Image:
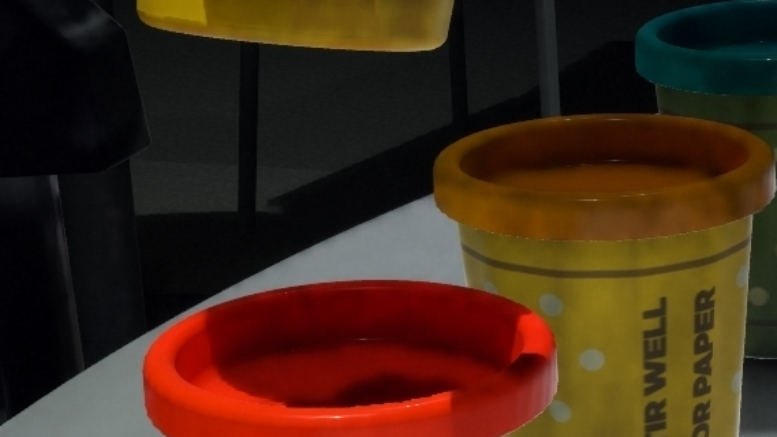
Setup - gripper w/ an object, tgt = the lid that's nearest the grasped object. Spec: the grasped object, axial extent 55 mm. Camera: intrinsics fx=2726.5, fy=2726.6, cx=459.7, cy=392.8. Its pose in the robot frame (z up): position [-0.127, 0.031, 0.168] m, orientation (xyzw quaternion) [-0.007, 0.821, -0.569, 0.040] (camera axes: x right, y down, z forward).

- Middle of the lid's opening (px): (349, 343)
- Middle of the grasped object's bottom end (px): (290, 38)
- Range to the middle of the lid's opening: 33.7 cm
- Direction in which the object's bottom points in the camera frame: [-0.10, 0.98, 0.18]
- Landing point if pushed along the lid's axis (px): (314, 334)
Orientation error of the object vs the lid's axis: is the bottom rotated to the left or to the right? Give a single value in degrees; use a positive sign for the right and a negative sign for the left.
-10
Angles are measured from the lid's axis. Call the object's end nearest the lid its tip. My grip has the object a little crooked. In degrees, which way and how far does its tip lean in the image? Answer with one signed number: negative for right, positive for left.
10°
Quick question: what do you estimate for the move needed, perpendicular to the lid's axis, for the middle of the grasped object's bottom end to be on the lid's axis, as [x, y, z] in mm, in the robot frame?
[-4.7, 3.9, 0.0]
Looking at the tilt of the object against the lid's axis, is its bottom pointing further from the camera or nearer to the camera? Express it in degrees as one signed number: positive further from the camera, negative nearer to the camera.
-9
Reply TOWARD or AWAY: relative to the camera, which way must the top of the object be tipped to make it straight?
TOWARD
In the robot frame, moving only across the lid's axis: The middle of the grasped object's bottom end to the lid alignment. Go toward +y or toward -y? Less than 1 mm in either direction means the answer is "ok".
+y
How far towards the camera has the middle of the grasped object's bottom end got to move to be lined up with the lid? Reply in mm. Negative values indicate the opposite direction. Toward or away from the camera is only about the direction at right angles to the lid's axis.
4.4
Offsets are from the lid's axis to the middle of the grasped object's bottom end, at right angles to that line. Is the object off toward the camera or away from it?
away
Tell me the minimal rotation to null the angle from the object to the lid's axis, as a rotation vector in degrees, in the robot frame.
[-10, 8, 0]
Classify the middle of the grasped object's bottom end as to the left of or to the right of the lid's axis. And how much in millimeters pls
Left, 4.2 mm
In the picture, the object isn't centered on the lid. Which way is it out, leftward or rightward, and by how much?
Leftward, 4.2 mm
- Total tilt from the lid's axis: 13°
